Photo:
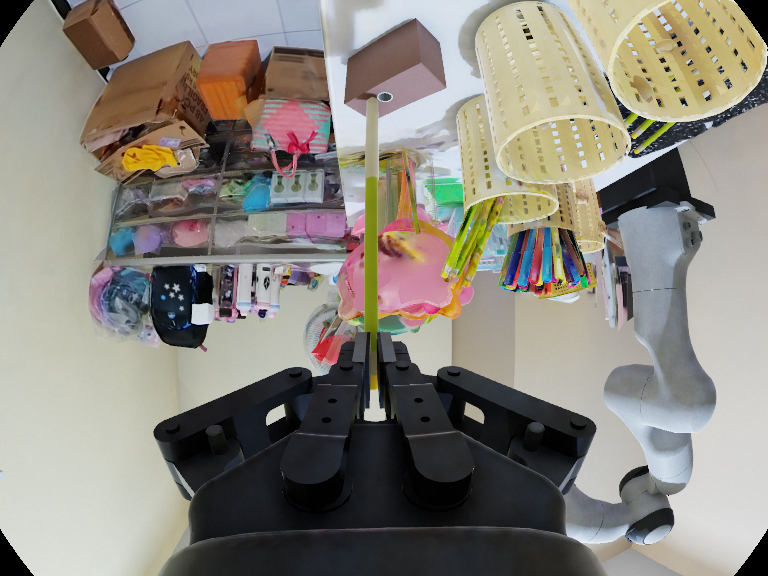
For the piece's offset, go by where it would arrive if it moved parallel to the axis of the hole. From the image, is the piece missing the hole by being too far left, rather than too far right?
Yes
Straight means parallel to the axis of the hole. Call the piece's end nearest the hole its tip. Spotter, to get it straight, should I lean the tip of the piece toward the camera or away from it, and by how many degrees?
Toward the camera, 4°
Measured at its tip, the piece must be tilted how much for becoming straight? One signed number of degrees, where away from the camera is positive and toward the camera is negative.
-4°
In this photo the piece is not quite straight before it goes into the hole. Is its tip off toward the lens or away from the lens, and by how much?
Away from the lens, 4°
